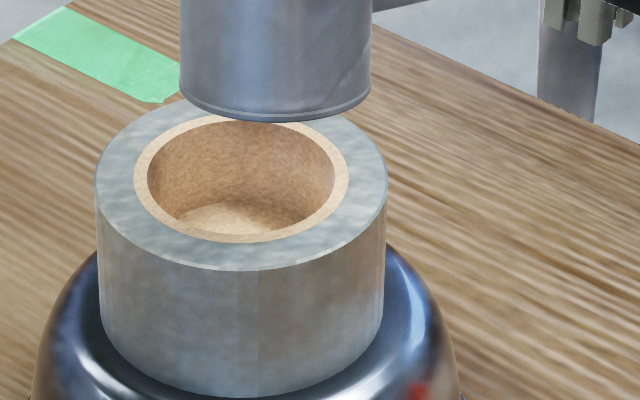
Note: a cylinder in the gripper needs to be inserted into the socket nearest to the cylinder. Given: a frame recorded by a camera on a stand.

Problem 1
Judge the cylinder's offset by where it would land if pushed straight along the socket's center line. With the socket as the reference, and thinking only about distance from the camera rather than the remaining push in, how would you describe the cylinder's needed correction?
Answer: Further from the camera

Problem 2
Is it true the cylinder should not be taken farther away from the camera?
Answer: No

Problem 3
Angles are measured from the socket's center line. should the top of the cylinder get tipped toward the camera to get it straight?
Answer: yes

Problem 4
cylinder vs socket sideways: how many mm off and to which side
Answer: 7.8 mm, right

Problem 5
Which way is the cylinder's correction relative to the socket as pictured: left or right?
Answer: Left
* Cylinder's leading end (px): [275, 86]
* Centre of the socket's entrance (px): [241, 175]
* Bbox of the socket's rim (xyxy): [146, 120, 335, 234]
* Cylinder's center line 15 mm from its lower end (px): [275, 22]
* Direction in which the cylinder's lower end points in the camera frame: [-0.01, 0.90, 0.43]
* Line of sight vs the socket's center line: 53°
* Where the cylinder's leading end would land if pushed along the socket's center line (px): [274, 212]
